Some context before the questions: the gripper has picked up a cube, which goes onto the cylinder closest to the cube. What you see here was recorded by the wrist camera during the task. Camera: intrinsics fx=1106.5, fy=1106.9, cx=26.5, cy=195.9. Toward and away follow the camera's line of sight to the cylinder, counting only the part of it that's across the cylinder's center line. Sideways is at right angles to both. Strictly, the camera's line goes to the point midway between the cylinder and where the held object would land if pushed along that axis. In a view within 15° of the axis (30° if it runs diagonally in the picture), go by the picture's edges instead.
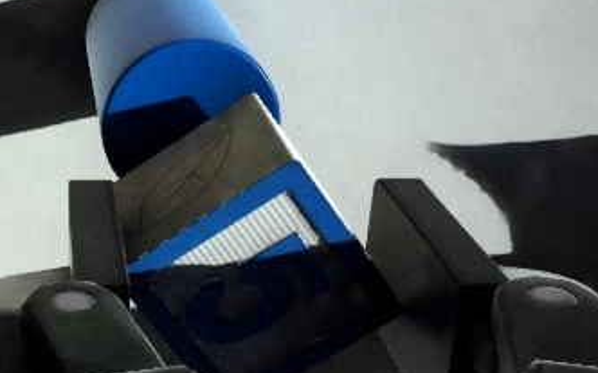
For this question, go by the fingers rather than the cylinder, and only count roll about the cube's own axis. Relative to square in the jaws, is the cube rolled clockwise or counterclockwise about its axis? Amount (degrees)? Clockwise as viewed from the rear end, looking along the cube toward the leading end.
36° counterclockwise

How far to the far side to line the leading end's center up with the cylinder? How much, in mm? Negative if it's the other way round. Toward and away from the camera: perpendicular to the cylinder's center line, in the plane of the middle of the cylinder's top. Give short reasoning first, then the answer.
Leading end at (223, 209), cylinder at (191, 128)
Gap along the axis ≈ 5.3 mm
Pushed straight on, it lands at (219, 196)
Its miss has a component of 74.1 px to the far side
Scale that way ≈ 5.56 px/mm
Offset = 74.1 / 5.56 = 13.3 mm
=> -13.3

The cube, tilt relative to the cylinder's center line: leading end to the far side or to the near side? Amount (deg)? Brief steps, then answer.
Leading end at (223, 209)
20 mm back along its center line: (246, 264)
If it were straight, that would be at (244, 263)
The difference has a component of 1.7 px to the far side
At about 6.05 px/mm, that's 1.7 / 6.05 = 0.3 mm
Its rear end leans asin(0.3 / 20) = 1° that way, so its leading end points to the near side
=> 1° to the near side

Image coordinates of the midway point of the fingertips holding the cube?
(235, 238)

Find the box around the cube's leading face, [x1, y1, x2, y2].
[97, 88, 348, 319]

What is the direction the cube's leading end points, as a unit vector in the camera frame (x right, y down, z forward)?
[0.00, -0.39, 0.92]

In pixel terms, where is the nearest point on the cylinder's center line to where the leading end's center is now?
(195, 139)
